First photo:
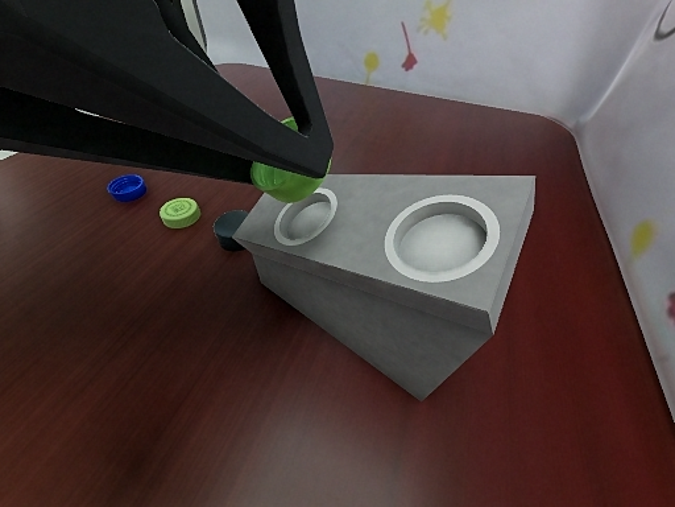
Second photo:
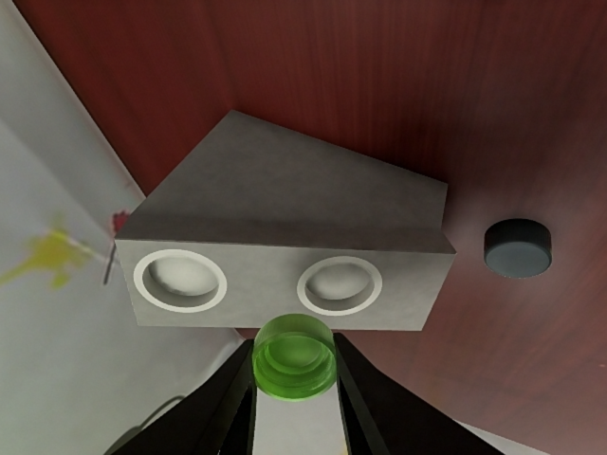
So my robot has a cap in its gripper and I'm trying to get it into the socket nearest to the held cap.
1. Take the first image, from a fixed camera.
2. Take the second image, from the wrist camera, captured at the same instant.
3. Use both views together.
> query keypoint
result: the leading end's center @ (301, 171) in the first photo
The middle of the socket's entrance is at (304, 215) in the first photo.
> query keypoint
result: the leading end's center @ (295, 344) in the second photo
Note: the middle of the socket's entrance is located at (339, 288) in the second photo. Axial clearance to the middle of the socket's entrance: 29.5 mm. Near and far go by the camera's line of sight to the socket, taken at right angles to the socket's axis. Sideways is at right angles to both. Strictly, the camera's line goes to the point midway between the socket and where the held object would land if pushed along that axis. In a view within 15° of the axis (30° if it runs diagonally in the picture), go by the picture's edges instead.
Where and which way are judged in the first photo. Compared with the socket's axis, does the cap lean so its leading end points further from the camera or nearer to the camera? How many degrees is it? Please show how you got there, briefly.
If it were straight, the cap would be seen about 63° from end-on
It's seen about 54° from end-on
Its back end leans 63 - 54 = 9° nearer to the camera, so its leading end points further from the camera
Final answer: further, 9 deg
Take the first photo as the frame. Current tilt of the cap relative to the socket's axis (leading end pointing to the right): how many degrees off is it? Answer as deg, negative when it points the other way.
+12
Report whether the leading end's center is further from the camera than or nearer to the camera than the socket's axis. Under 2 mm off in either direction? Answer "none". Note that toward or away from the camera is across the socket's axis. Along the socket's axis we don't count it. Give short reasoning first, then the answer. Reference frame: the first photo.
The first photo: leading end at (301, 171), socket at (304, 215)
The second photo: leading end at (295, 344), socket at (339, 288)
Let g be the gap along the axis, d the offset away from the first photo's camera, and s the offset to the right in the first photo
s ≈ 11.7 mm
In the first photo it looks 13.7 mm out along the axis: 0.83 g + 0.56 d - 0.03 s = 13.7
In the second photo it looks -21.0 mm across the axis (right is positive): 0.69 d - 0.73 s = -21.0
Solving: g = 29.1 mm, d = -18.1 mm
Final answer: nearer
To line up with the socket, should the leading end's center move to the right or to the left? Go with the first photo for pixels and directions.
left
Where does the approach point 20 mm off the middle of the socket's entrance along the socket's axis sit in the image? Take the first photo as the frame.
(280, 188)
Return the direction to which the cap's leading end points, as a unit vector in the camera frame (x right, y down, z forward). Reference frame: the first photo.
[0.54, 0.30, 0.78]
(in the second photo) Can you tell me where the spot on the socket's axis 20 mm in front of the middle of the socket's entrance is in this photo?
(347, 322)
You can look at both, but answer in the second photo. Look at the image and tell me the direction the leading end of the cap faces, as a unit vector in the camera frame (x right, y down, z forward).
[-0.04, -0.33, 0.94]
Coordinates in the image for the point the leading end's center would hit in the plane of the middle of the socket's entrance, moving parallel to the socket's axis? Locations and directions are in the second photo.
(292, 288)
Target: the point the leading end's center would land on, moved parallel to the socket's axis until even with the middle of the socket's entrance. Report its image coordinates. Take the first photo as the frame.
(336, 217)
